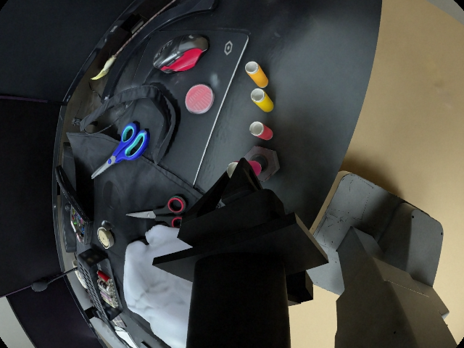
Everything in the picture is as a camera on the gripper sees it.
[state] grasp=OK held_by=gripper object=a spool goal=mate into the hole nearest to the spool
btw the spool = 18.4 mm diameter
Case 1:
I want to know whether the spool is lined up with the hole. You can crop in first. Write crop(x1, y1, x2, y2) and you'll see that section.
crop(210, 100, 310, 200)
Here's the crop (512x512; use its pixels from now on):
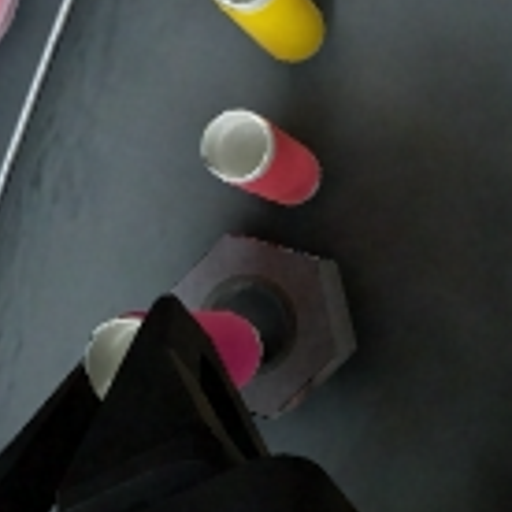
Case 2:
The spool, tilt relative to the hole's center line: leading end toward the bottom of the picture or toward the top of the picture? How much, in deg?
Unclear from this view: somewhere between 10° up and 35° down. I'd look again from closer, or from another side.
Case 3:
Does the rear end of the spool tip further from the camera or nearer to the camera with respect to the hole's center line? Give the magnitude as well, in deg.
Unclear from this view: somewhere between 32° nearer and 13° further. A closer look or another angle would help.
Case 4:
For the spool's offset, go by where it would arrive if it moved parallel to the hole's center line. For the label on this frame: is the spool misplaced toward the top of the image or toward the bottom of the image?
Bottom
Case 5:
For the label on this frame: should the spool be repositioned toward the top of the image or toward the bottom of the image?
Top
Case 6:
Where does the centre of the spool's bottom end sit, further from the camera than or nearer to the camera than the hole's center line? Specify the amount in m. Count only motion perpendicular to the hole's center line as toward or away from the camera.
nearer, 0.001 m
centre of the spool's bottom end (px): x=227, y=350
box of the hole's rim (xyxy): [207, 283, 287, 367]
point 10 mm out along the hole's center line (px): x=236, y=326
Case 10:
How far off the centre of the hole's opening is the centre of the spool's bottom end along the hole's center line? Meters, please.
Can't tell exactly from this far: about 0.005 to 0.032 m. A closer look would settle it.
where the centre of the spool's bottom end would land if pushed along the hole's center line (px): x=254, y=346
